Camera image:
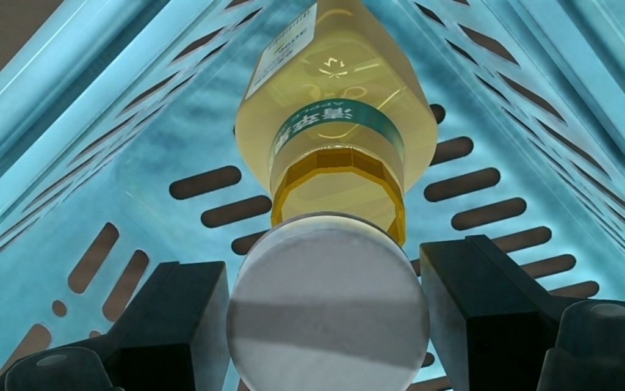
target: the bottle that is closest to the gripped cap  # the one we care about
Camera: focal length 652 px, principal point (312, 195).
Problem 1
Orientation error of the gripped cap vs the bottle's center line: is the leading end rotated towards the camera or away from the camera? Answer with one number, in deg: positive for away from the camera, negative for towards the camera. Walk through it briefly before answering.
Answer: If it were straight, the gripped cap would be seen about 34° from end-on
It's seen about 19° from end-on
Its rear end leans 34 - 19 = 15° towards the camera, so its leading end points away from the camera
Final answer: 15
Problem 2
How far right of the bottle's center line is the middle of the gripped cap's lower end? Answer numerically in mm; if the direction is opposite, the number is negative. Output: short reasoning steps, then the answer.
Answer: Leading end at (326, 301), bottle at (338, 229)
Gap along the axis ≈ 24.3 mm
Pushed straight on, it lands at (326, 245)
Its miss has a component of 11.7 px left
Scale that way ≈ 4.11 px/mm
Offset = 11.7 / 4.11 = 2.8 mm
Final answer: -2.8
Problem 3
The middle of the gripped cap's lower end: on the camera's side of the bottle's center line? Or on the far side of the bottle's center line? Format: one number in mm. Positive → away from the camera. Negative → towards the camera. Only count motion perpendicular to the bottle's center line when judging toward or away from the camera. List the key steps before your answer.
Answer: Leading end at (326, 301), bottle at (338, 229)
Gap along the axis ≈ 24.3 mm
Pushed straight on, it lands at (326, 245)
Its miss has a component of 16.8 px away from the camera
Scale that way ≈ 3.64 px/mm
Offset = 16.8 / 3.64 = 4.6 mm
Final answer: 4.6
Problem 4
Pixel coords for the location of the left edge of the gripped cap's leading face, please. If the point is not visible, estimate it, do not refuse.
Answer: (233, 302)
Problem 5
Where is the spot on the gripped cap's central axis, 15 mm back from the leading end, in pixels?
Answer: (328, 327)
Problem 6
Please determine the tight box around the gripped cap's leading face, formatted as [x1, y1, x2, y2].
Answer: [233, 210, 418, 388]
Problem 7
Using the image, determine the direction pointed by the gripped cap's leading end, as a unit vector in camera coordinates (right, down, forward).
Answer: [0.00, -0.16, 0.99]
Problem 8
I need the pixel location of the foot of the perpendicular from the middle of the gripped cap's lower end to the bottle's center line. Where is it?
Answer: (339, 283)
